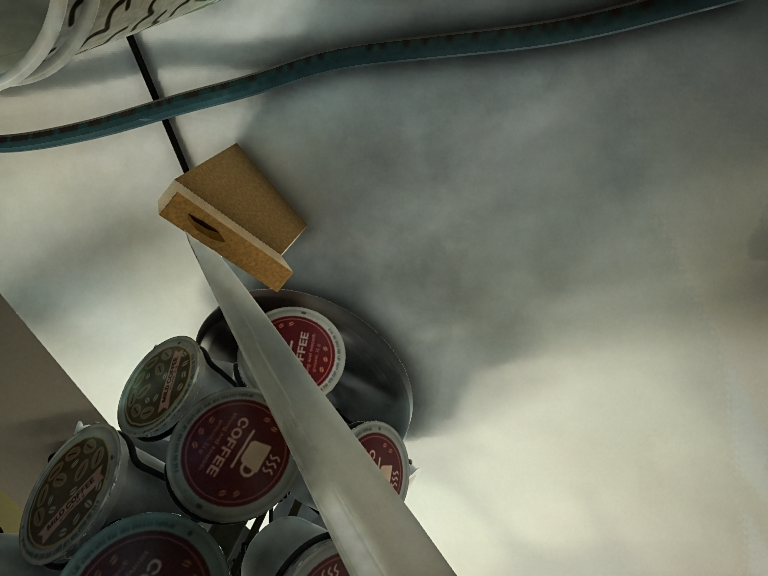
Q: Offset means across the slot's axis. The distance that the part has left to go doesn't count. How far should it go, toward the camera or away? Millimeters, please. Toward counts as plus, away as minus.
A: -2 mm
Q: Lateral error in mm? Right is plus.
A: -3 mm
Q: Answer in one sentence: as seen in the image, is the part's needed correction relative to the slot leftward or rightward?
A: Its needed correction is rightward.
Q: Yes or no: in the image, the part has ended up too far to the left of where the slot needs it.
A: Yes
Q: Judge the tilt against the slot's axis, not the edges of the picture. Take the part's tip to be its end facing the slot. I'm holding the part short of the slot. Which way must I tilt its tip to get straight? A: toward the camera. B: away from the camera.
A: B
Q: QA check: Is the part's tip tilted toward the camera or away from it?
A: The tip is tilted 4° toward the camera.
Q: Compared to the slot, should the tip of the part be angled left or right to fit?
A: Right.
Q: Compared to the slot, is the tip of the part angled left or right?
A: Left.
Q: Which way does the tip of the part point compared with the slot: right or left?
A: Left
